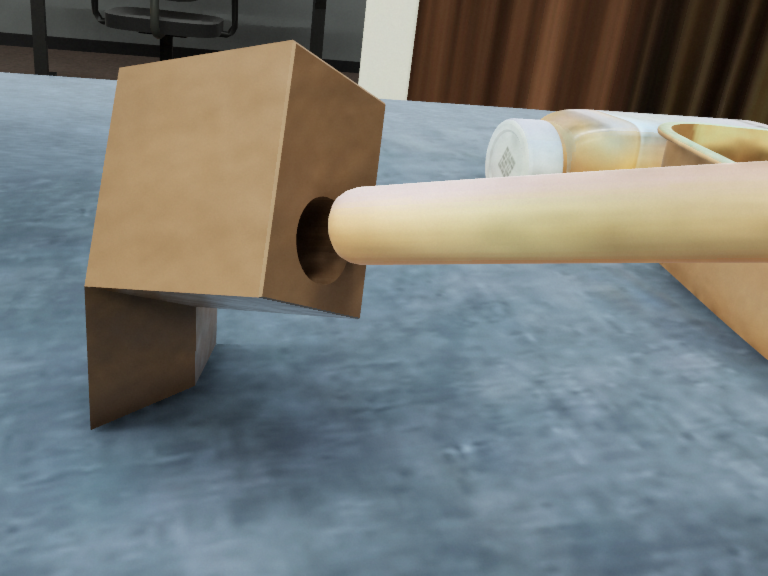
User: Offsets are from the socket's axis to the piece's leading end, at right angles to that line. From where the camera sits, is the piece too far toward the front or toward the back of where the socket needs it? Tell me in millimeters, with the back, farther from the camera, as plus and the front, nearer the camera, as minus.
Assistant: +4 mm
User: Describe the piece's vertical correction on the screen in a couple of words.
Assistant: Move it down
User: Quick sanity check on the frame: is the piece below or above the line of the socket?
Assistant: Above
